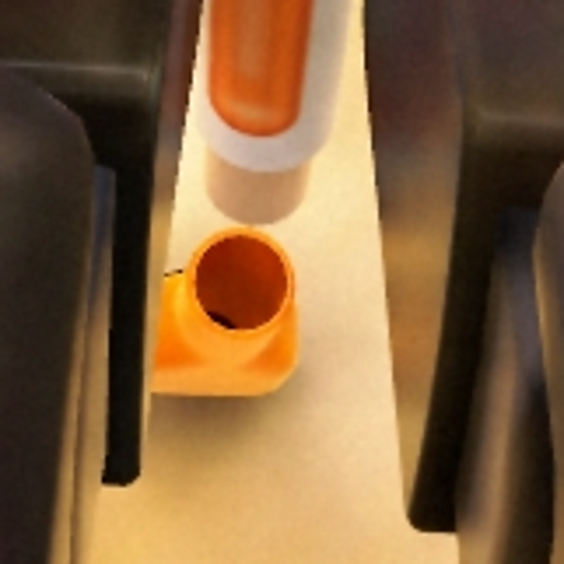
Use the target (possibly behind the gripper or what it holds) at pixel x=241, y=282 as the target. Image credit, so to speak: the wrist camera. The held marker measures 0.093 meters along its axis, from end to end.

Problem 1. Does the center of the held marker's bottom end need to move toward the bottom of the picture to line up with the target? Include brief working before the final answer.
Leading end at [250, 218], target at [241, 282]
Gap along the axis ≈ 35.3 mm
Pushed straight in, it lands at [211, 295]
Its miss has a component of 13.5 px toward the bottom of the picture
Scale that way ≈ 10.87 px/mm
Offset = 13.5 / 10.87 = 1.2 mm
=> No

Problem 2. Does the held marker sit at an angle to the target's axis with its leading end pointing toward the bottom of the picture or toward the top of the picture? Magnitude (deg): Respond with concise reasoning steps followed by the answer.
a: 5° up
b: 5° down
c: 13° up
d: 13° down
Leading end at [250, 218]
30 mm back along its center line: [276, 21]
If it were straight, that would be at [300, 120]
The difference has a component of 101.5 px toward the top of the picture
At about 15.3 px/mm, that's 101.5 / 15.3 = 6.6 mm
Its rear end leans asin(6.6 / 30) = 13° that way, so its leading end points toward the bottom of the picture
=> d

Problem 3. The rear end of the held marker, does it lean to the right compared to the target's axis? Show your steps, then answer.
Leading end at [250, 218]
30 mm back along its center line: [276, 21]
If it were straight, that would be at [300, 120]
The difference has a component of 21.3 px to the left
At about 15.6 px/mm, that's 21.3 / 15.6 = 1.4 mm
Its rear end leans asin(1.4 / 30) = 3° that way, so its leading end points to the right
=> No

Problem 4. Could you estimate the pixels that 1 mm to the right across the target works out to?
10.6

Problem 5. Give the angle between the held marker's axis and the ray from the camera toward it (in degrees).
25°
